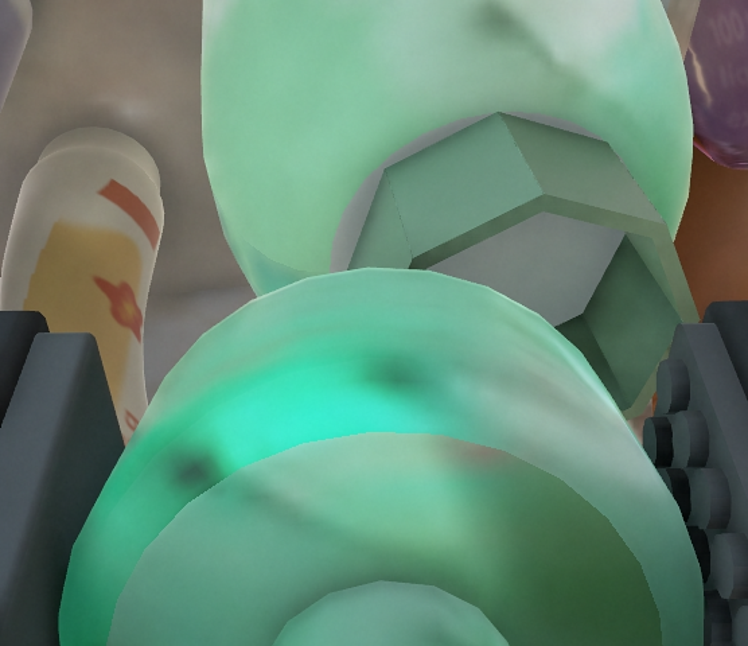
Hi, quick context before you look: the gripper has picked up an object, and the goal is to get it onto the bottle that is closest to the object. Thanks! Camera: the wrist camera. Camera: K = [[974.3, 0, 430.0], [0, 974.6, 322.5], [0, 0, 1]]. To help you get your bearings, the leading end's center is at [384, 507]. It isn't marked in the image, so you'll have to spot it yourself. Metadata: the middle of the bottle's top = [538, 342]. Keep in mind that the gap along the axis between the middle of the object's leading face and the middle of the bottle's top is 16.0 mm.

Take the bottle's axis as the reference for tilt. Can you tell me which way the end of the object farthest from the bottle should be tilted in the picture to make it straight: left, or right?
Right

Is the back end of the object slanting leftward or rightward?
It slants leftward.

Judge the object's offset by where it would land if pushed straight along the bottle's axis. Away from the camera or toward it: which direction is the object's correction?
Away from the camera.

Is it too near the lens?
Yes

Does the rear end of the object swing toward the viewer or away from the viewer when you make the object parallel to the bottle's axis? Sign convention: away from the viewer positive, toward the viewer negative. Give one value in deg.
20.3

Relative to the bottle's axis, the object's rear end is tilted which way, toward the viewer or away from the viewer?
Toward

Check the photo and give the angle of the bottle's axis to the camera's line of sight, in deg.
41.9 degrees

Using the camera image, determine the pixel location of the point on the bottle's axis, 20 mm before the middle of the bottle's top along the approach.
[620, 527]

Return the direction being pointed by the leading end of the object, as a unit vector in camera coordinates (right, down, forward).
[-0.06, -0.31, 0.95]

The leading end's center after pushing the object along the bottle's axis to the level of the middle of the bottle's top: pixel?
[354, 358]
